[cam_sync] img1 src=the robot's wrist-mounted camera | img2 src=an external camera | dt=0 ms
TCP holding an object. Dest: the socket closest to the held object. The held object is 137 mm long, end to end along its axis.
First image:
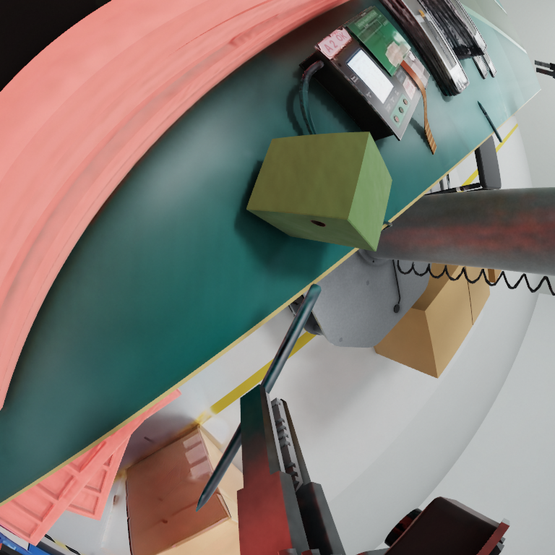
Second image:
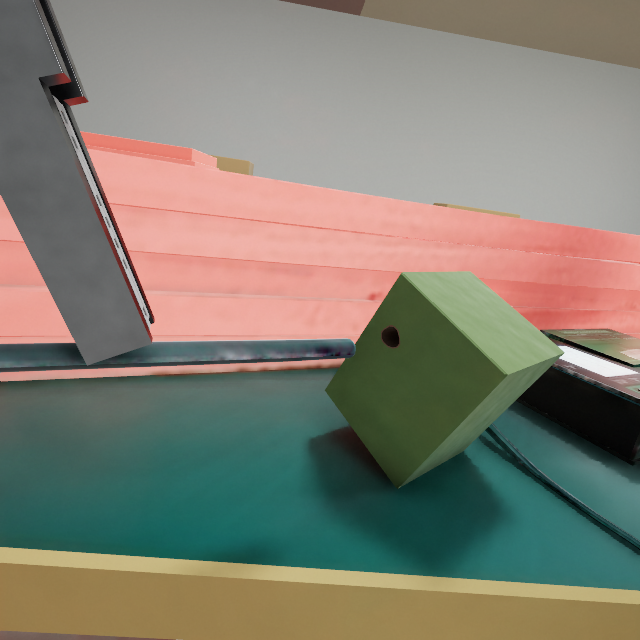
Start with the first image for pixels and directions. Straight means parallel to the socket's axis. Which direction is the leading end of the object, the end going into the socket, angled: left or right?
right
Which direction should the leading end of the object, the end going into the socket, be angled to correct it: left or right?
left
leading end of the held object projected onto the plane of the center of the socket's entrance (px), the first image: [334, 229]
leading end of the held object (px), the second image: [352, 348]
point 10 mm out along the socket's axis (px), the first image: [312, 243]
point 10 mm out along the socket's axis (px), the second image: [371, 341]
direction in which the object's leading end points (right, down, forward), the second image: [0.84, 0.01, 0.54]
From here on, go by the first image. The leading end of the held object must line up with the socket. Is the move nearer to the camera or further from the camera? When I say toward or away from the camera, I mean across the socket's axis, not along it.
nearer
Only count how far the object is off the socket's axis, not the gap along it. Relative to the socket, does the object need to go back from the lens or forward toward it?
Forward toward the lens, 2.1 mm.
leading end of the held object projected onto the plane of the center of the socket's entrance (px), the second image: [411, 337]
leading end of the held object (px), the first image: [317, 285]
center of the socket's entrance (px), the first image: [318, 223]
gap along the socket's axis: 28.0 mm
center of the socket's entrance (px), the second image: [390, 337]
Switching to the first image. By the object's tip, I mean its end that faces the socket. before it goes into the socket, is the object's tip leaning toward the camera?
no
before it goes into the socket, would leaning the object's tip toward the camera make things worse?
no
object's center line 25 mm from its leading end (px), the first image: [293, 334]
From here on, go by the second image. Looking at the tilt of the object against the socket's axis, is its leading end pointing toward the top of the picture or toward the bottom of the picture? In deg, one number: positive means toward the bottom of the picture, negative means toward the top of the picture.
+7
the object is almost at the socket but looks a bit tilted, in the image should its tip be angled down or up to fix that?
its tip should be angled up.
